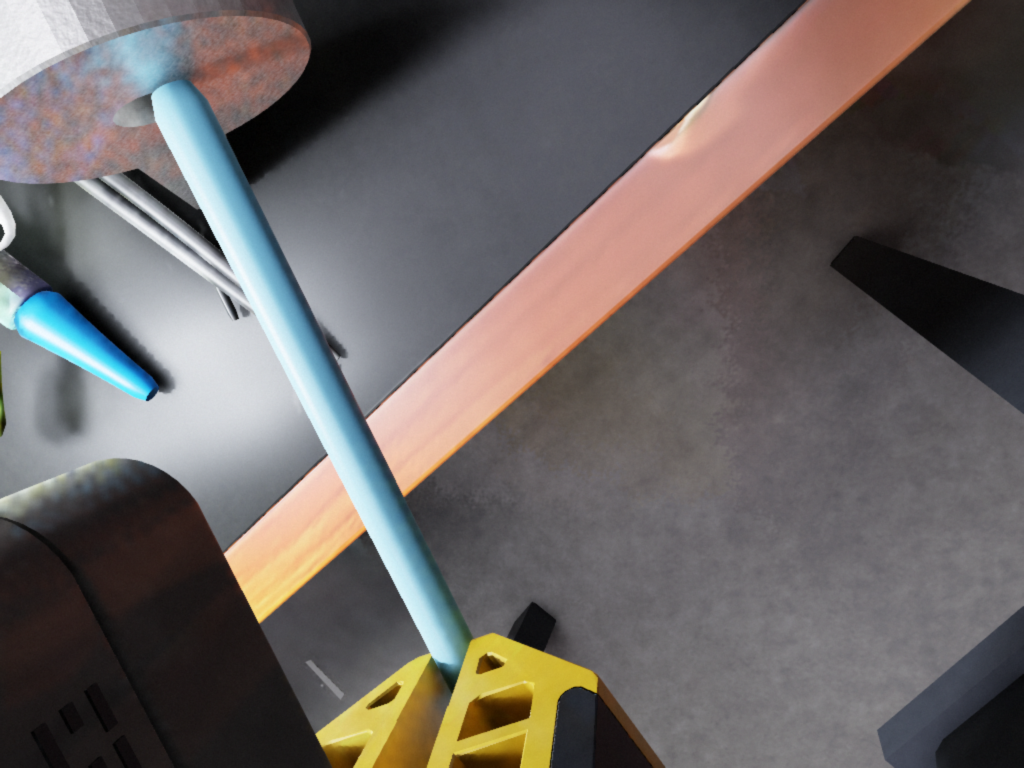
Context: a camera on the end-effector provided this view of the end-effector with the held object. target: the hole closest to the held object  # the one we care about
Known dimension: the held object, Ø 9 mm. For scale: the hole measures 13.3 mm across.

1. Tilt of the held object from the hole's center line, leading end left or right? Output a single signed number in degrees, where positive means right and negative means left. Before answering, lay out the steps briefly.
Leading end at (171, 90)
50 mm back along its center line: (310, 363)
If it were straight, that would be at (306, 365)
The difference has a component of 4.3 px right
At about 5.99 px/mm, that's 4.3 / 5.99 = 0.7 mm
Its rear end leans asin(0.7 / 50) = 1° that way, so its leading end points left
So: -1

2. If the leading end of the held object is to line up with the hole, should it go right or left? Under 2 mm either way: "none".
Left

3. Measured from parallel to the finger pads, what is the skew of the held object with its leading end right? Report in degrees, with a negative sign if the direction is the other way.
0

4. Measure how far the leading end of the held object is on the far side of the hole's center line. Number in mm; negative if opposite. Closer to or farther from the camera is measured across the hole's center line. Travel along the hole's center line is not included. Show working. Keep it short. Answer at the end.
Leading end at (171, 90), hole at (152, 108)
Gap along the axis ≈ 0.9 mm
Pushed straight in, it lands at (169, 85)
Its miss has a component of 16.4 px closer to the camera
Scale that way ≈ 2.28 px/mm
Offset = 16.4 / 2.28 = 7.2 mm
So: -7.2

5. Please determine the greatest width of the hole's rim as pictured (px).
81 px

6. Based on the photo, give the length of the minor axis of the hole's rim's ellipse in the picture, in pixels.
29 px

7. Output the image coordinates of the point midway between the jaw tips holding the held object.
(469, 661)

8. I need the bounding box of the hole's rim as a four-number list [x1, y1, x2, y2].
[113, 89, 190, 126]

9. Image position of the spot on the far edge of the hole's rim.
(159, 121)

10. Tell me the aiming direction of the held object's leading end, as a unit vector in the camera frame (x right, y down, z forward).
[-0.43, -0.90, -0.10]

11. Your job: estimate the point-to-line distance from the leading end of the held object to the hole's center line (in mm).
8.3 mm

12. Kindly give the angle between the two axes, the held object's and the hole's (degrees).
1°
